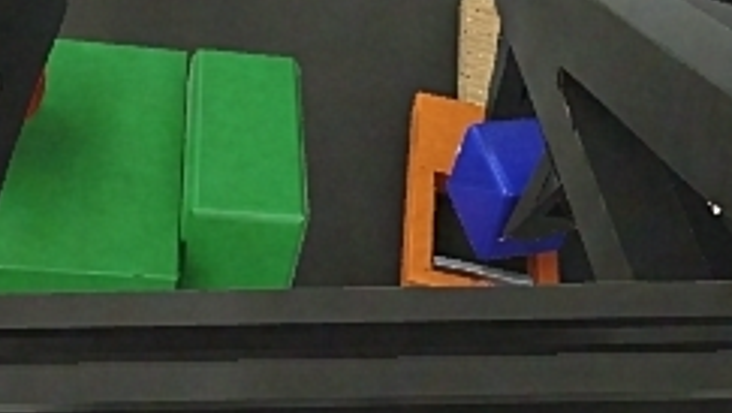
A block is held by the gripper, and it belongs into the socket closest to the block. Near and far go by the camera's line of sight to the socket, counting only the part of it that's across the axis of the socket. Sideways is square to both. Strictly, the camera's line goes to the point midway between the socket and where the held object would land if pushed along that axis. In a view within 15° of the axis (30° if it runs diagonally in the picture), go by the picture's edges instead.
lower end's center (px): (500, 220)
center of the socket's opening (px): (484, 228)
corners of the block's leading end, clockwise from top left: (443, 188), (521, 181), (559, 253), (477, 262)
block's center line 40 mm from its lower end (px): (528, 154)
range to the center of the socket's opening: 52.4 cm
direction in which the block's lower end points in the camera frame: [-0.21, 0.81, 0.55]
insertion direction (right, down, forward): [-0.19, 0.81, 0.55]
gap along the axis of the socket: 5.2 mm
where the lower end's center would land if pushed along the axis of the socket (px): (497, 228)
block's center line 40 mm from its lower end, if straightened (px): (526, 153)
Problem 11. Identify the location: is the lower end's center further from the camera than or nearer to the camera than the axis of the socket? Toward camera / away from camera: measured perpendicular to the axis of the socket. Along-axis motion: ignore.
further
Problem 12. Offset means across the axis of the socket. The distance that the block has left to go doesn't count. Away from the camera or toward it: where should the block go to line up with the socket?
Toward it
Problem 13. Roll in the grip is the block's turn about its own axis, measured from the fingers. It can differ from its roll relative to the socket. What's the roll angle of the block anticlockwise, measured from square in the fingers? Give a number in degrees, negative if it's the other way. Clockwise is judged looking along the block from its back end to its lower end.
11
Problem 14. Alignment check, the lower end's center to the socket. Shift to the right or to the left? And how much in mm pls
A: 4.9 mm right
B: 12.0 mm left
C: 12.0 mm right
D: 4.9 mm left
D
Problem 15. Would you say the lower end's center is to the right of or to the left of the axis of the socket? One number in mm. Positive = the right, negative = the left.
4.9
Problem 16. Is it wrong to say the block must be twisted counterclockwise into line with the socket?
Yes
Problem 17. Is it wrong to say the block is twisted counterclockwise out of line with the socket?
No
